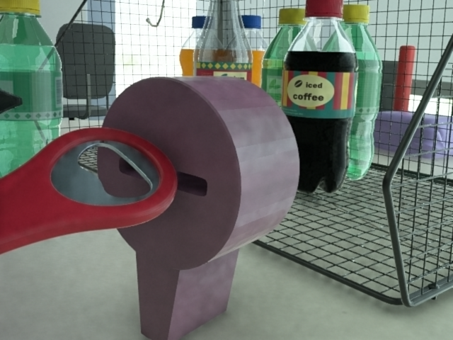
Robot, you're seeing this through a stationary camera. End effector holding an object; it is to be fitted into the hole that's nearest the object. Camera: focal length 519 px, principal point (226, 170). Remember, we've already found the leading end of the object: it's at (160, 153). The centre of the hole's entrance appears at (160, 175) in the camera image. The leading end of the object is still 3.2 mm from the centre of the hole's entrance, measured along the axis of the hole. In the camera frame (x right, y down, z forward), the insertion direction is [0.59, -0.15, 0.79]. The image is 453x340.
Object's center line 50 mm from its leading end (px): (47, 198)
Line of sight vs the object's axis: 50.5 deg
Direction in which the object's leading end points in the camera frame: [0.63, -0.31, 0.71]
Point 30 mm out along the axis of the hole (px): (101, 188)
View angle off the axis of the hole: 44.8 deg
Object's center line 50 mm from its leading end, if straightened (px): (49, 173)
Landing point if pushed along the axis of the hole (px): (165, 152)
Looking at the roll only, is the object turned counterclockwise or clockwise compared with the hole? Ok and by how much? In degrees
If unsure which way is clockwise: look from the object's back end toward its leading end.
Clockwise, 26.8 deg
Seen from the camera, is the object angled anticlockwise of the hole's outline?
No
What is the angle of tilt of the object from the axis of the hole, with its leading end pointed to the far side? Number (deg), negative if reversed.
-5.8
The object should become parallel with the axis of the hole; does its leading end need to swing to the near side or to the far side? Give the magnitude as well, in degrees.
Far side, 5.8 deg
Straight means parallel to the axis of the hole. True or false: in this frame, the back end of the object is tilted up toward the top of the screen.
False
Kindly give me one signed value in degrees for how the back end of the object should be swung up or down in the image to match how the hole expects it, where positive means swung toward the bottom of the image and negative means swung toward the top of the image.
-9.0°
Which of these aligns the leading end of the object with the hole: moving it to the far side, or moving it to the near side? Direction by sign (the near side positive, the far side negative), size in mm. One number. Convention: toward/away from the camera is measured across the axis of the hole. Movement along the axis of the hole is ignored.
-5.4
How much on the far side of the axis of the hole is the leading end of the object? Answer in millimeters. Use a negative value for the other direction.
-5.4
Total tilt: 10.7 deg
